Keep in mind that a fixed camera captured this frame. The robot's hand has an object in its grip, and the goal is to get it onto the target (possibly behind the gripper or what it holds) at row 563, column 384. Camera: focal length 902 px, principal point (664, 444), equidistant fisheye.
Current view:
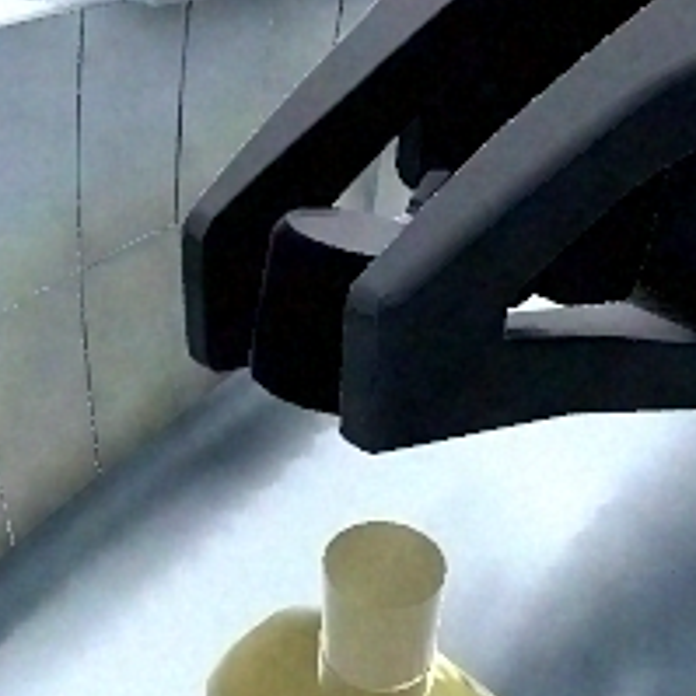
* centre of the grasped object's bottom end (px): (329, 380)
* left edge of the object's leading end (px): (247, 364)
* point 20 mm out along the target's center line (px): (405, 378)
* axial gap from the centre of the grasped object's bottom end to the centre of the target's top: 13.4 mm
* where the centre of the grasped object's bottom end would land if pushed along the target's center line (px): (323, 496)
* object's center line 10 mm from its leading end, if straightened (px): (338, 280)
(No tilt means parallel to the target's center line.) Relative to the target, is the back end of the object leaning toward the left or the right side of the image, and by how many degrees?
Toward the right side, 6 degrees
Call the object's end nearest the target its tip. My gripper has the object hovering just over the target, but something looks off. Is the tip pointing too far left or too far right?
Too far left.
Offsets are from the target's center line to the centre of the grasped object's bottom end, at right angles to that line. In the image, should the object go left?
No
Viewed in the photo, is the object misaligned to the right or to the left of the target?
Left
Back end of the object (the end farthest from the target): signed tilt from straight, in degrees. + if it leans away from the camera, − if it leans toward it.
9°
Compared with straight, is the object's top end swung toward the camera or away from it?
The top end is swung away from the camera.
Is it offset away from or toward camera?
Away
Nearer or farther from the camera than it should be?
farther
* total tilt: 11°
